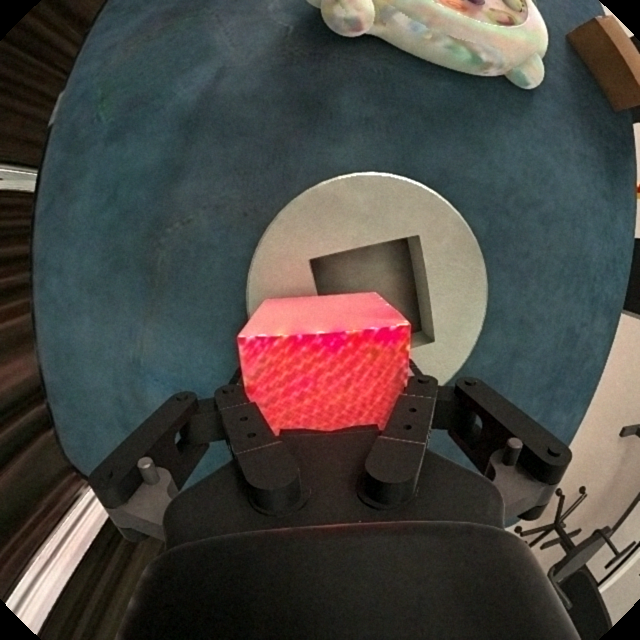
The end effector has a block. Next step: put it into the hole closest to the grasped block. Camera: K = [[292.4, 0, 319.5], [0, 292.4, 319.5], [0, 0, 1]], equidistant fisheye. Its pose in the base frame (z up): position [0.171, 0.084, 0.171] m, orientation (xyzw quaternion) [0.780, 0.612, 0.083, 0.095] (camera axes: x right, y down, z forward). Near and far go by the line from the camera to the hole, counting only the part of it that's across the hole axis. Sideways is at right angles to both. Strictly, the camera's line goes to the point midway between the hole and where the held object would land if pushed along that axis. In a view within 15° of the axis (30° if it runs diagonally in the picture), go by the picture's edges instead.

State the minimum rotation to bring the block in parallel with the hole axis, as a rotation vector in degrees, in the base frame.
[0, -1, 0]
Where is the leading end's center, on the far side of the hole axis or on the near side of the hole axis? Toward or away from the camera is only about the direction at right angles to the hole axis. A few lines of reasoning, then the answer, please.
Leading end at (323, 349), hole at (376, 303)
Gap along the axis ≈ 1.1 mm
Pushed straight in, it lands at (323, 348)
Its miss has a component of 21.8 px to the far side
Scale that way ≈ 1.53 px/mm
Offset = 21.8 / 1.53 = 14.2 mm
Answer: Far side
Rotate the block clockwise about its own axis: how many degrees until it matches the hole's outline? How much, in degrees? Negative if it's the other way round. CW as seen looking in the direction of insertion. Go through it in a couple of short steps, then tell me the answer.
Across its leading end, its midline runs from (269, 352) to (376, 345)
Matched to the hole, that would run from (271, 360) to (375, 336)
So it's rolled about 10° clockwise
Answer: -10
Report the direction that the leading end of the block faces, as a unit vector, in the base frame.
[-0.01, 0.01, -1.00]
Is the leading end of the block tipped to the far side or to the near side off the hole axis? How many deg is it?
0°
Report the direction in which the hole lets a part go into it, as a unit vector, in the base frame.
[0.00, 0.00, -1.00]
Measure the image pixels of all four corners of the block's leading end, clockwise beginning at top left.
(263, 299), (375, 292), (376, 392), (276, 399)
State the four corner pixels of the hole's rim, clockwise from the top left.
(306, 259), (419, 234), (436, 342), (333, 368)
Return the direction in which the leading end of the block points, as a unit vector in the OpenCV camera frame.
[-0.01, -0.26, 0.97]
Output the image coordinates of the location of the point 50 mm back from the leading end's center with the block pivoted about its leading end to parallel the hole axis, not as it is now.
(325, 385)
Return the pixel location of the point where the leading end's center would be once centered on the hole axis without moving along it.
(376, 303)
